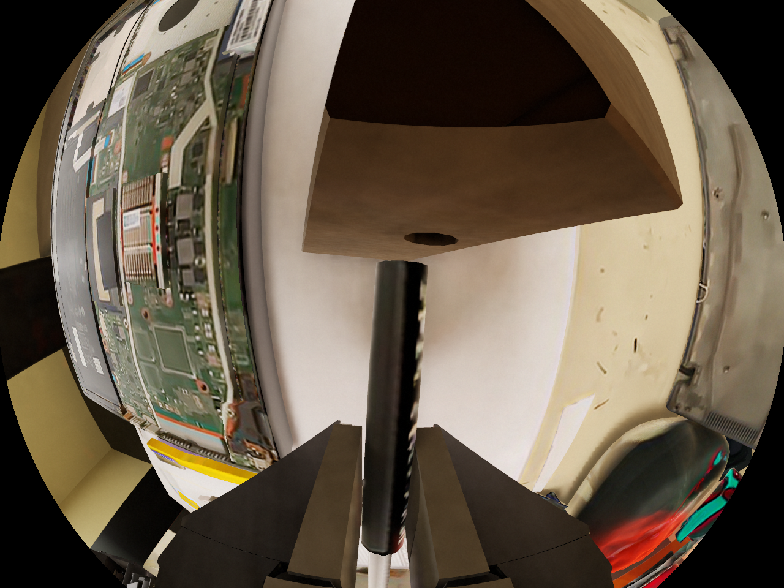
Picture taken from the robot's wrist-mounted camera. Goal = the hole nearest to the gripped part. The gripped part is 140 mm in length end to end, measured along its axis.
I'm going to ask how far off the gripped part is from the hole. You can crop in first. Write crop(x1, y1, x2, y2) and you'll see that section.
crop(210, 140, 540, 470)
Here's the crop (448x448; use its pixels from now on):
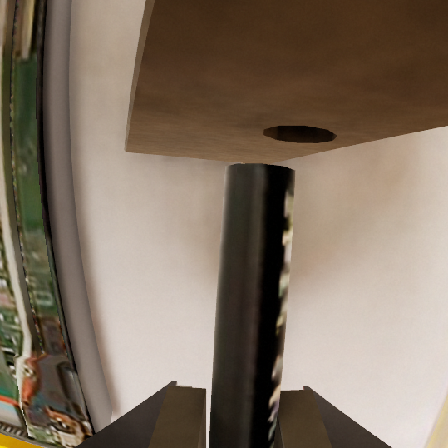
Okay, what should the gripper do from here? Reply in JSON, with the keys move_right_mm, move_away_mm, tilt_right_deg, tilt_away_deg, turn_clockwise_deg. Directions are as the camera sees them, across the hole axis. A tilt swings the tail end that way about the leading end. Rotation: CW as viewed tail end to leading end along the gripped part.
{"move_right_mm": 5.0, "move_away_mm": 0.4, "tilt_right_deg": 0, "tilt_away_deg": -1, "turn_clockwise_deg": 0}
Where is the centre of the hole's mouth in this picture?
(300, 135)
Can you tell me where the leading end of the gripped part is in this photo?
(261, 167)
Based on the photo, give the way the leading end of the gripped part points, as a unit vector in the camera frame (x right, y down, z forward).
[0.06, -1.00, -0.02]
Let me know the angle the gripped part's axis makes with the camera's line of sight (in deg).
84
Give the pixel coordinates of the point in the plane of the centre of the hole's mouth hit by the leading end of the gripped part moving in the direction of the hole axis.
(263, 132)
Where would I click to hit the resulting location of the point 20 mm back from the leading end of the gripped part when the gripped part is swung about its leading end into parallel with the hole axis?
(252, 314)
